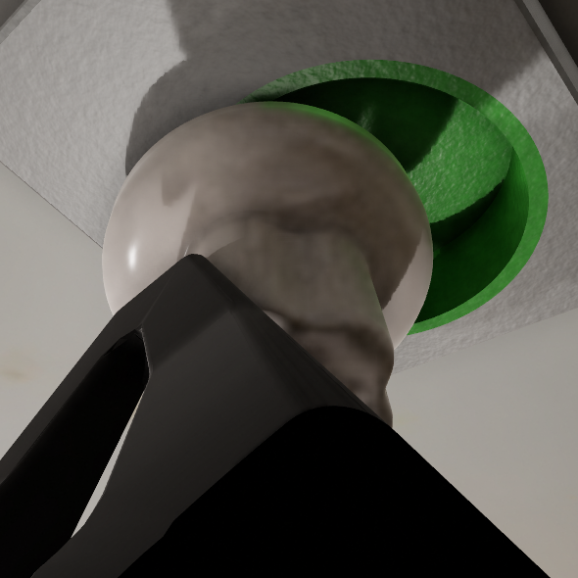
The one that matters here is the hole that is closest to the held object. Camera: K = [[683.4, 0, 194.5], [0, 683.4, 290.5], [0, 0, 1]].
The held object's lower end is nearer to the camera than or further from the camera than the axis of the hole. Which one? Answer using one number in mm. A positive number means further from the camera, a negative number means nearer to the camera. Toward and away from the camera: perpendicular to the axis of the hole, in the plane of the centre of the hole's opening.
2
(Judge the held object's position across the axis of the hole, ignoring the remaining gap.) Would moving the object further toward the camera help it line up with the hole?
Yes
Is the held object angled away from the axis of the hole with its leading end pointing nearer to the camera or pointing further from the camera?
further
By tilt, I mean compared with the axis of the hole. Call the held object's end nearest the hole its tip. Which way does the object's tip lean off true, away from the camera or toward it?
Away
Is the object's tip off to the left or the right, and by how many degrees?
The left, 8.6°
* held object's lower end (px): (263, 254)
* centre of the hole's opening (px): (354, 224)
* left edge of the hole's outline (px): (198, 212)
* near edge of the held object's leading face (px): (265, 100)
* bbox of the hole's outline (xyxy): [198, 78, 528, 330]
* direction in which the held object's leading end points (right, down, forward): [0.03, -0.54, 0.84]
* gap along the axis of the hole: 7 mm
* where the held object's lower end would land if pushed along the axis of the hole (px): (267, 225)
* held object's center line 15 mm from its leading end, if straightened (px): (251, 323)
